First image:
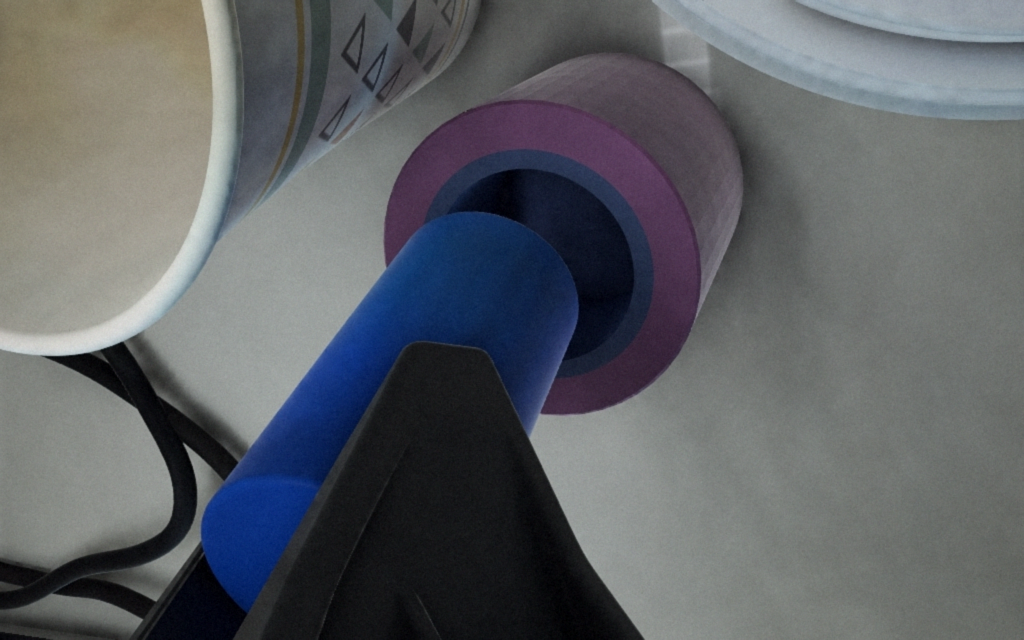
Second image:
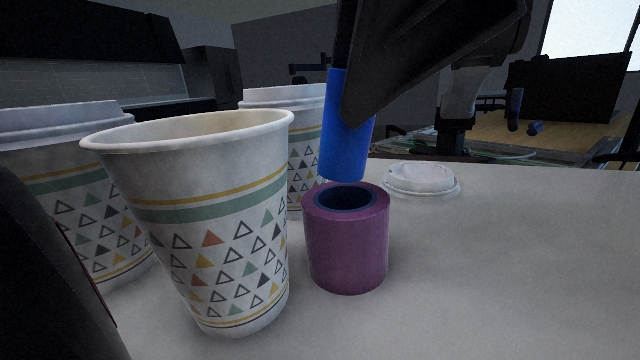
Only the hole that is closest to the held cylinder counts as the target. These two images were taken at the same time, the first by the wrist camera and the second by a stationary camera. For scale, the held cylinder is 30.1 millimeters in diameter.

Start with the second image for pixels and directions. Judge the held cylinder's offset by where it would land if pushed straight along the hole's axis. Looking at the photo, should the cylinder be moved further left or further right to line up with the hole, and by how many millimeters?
Further right, 2.4 mm
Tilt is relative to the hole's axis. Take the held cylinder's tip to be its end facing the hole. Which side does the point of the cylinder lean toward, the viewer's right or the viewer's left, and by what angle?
The viewer's left, 11°
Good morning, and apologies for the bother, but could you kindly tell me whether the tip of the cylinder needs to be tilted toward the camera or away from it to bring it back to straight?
Toward
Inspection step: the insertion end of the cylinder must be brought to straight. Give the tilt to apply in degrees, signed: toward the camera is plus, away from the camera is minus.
2°
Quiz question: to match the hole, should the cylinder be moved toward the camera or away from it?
Away from it
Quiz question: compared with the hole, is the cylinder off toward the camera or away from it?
Toward it
